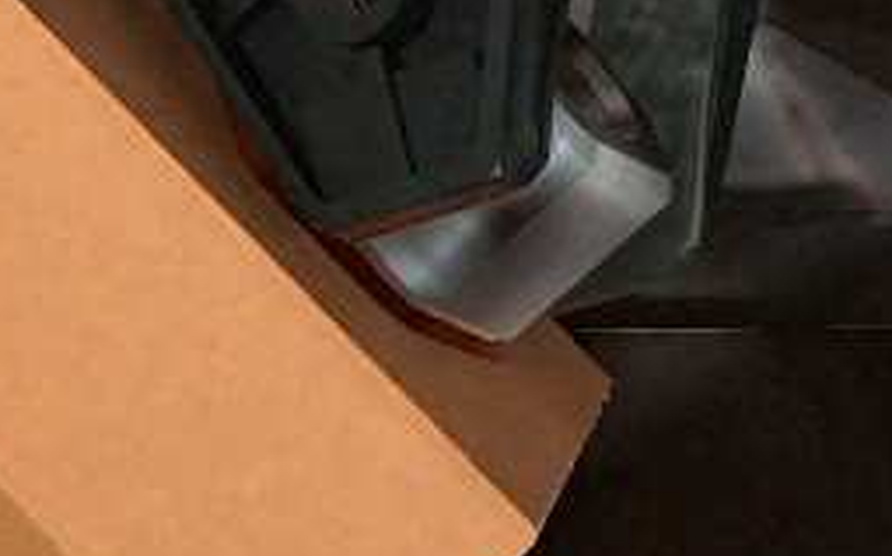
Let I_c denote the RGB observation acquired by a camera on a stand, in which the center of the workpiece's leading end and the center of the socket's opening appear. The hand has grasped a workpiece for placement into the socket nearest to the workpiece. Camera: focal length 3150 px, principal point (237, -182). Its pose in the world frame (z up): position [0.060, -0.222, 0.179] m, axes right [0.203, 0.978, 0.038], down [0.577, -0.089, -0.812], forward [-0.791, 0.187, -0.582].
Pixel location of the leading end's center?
(376, 209)

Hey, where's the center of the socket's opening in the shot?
(359, 217)

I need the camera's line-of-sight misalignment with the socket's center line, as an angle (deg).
75°

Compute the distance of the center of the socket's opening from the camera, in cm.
20.3 cm

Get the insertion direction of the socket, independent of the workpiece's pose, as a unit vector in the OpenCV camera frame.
[-0.67, 0.71, 0.20]

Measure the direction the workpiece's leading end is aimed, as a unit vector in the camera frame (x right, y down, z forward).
[-0.70, 0.67, 0.23]

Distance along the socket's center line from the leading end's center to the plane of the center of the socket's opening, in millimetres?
1 mm

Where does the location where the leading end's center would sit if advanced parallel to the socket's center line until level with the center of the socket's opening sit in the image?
(363, 222)

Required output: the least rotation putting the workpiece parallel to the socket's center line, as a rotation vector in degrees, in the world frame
[1, -2, 2]

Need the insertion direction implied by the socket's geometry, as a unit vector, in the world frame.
[0.12, -0.69, -0.72]

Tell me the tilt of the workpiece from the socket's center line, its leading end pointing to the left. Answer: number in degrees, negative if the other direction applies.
3

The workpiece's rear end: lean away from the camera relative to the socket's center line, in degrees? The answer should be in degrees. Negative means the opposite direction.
-1

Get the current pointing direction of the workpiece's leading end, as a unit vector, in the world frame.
[0.06, -0.71, -0.71]

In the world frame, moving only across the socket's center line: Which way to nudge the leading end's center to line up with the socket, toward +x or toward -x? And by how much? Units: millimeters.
0 mm

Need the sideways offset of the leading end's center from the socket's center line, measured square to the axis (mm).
0 mm
